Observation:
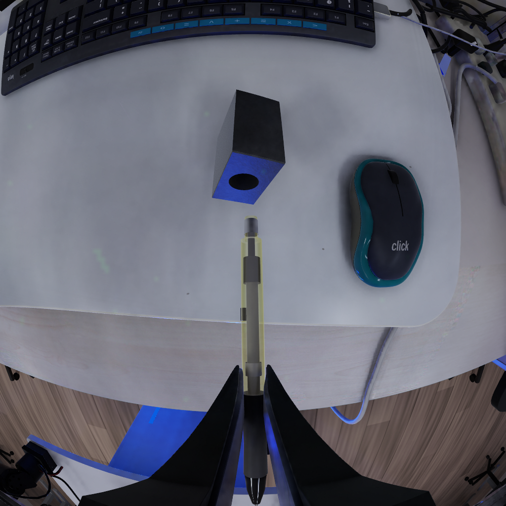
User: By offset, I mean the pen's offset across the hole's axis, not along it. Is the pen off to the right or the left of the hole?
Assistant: It's off to the right.
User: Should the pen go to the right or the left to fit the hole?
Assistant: It should go to the left.
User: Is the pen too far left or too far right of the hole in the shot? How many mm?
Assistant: Right, 3.5 mm
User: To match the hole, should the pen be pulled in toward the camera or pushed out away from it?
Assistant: Pulled in
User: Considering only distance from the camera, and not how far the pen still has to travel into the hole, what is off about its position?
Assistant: It is too far from the camera
